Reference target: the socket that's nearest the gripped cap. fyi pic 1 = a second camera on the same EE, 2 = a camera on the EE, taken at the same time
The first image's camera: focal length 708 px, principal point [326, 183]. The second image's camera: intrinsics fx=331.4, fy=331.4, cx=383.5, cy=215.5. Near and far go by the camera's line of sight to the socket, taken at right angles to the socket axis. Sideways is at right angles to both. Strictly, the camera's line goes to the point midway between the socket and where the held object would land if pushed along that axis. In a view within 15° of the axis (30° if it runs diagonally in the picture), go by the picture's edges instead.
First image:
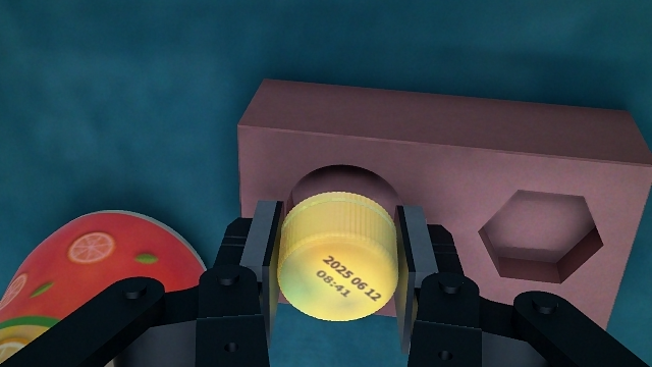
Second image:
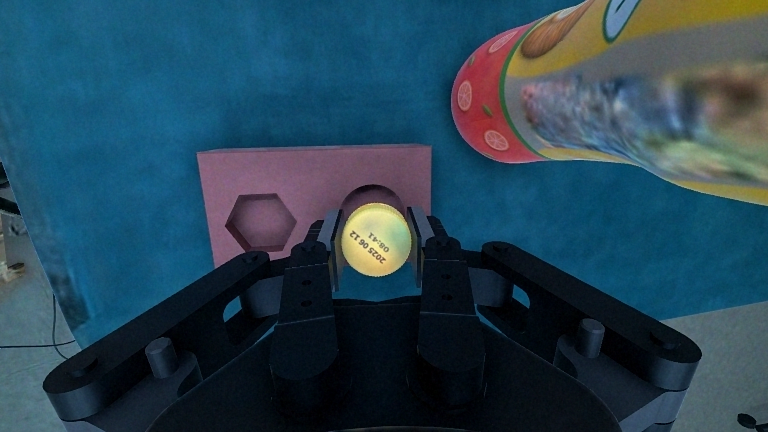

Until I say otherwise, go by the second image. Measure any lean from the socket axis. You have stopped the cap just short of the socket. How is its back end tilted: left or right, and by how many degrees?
Left, 4.3°
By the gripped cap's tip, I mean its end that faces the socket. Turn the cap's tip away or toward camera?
toward
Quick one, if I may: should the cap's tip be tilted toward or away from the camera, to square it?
Toward
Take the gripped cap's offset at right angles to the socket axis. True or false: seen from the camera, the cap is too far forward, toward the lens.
False
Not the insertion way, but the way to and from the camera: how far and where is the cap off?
4.0 mm too far from the camera
